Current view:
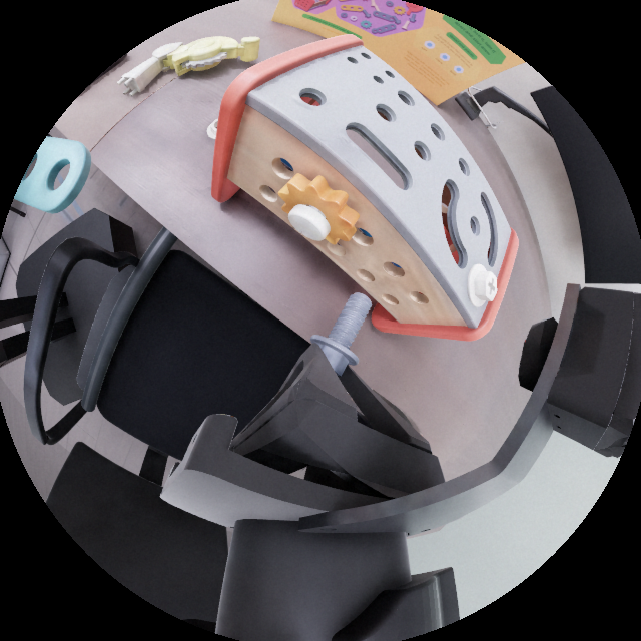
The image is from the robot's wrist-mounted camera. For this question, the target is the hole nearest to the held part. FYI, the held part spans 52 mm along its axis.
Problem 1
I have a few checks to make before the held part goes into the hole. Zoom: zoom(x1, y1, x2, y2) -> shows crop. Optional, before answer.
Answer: zoom(250, 220, 440, 410)
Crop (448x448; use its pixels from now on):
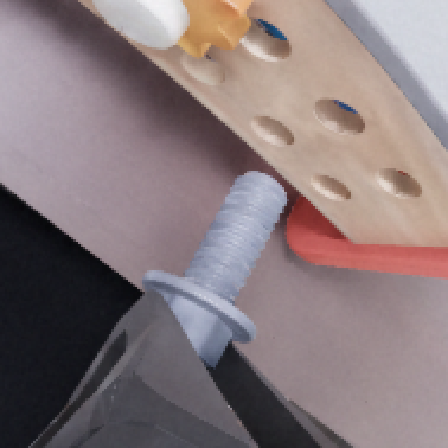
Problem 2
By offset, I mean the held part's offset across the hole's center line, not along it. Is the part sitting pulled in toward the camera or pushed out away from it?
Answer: Pulled in toward the camera, 3 mm.
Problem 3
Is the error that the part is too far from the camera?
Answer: No
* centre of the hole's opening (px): (338, 117)
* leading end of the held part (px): (265, 186)
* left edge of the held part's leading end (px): (243, 174)
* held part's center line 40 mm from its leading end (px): (200, 309)
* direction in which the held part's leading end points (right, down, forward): [0.48, -0.82, 0.30]
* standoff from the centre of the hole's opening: 34 mm
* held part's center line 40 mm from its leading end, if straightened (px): (197, 309)
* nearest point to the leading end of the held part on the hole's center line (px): (294, 206)
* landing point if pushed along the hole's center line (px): (312, 98)
